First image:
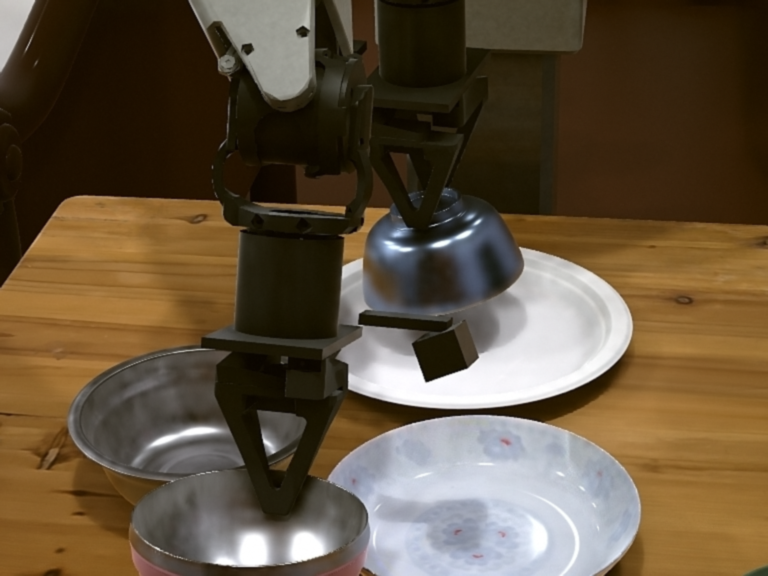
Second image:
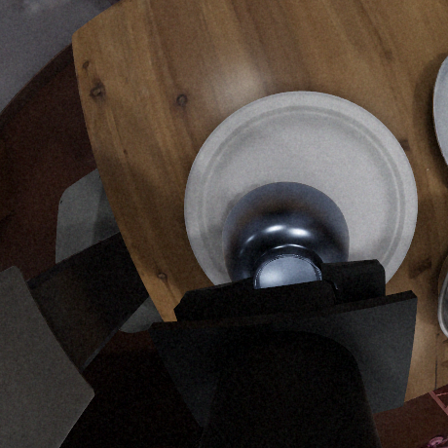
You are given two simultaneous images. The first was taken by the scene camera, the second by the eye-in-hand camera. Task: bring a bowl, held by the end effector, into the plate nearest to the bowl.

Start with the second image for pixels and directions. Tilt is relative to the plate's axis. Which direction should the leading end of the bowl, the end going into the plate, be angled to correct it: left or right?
right
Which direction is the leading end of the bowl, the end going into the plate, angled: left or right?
left
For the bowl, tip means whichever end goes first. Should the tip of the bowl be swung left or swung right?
It should be swung right.
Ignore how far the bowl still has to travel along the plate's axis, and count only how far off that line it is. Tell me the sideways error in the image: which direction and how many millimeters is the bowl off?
Left, 17 mm
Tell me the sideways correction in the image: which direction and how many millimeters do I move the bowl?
Right, 17 mm
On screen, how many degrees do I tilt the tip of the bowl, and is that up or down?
12°, down
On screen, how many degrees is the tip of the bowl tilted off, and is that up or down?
12°, up
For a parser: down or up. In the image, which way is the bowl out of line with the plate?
down
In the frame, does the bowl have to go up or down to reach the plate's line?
It has to go up in the frame.
